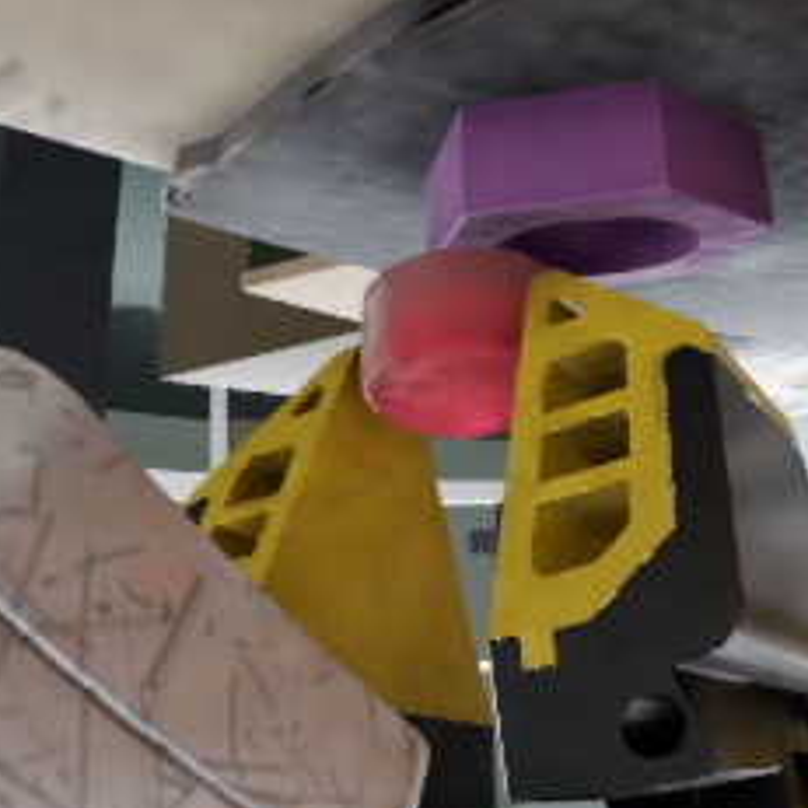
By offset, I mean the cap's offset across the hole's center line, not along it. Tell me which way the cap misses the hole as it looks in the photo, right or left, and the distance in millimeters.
Left, 21.3 millimeters
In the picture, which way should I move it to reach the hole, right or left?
right
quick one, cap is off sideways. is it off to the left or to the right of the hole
to the left
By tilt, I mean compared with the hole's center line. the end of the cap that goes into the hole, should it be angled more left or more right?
right
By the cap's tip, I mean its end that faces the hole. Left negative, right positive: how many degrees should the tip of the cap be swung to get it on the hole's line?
2°
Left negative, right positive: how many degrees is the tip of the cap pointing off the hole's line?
-2°
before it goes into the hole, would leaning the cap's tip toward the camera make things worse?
no
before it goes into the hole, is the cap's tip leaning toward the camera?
no
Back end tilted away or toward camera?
toward
